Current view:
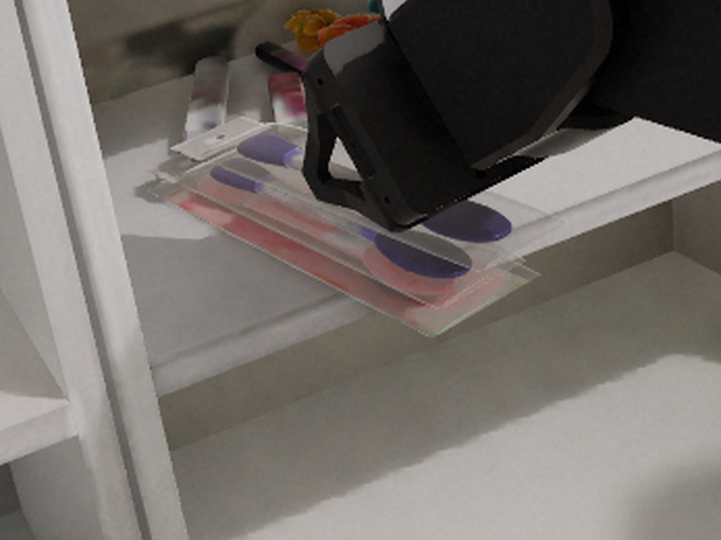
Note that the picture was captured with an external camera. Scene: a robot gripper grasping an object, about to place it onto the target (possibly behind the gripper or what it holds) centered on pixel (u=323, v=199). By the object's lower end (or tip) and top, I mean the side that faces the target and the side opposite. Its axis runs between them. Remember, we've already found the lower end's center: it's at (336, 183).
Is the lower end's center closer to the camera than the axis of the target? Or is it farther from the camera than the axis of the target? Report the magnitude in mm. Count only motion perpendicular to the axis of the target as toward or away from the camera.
Farther, 7.7 mm

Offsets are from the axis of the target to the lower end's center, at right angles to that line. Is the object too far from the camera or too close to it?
Too far from the camera, by 7.7 mm.

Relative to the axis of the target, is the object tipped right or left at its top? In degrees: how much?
Left, 0.8°

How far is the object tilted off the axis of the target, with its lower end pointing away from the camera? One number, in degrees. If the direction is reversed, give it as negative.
-0.8

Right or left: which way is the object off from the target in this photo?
It's off to the right.

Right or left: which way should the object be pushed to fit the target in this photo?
It should be pushed to the left.

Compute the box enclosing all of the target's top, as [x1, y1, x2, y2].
[208, 152, 460, 258]

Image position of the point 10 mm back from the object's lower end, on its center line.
(332, 162)

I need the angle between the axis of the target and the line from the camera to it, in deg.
63.0°

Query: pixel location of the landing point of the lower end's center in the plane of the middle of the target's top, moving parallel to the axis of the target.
(337, 189)

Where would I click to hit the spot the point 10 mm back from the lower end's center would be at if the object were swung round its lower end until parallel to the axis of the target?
(333, 162)

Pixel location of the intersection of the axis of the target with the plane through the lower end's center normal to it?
(322, 193)
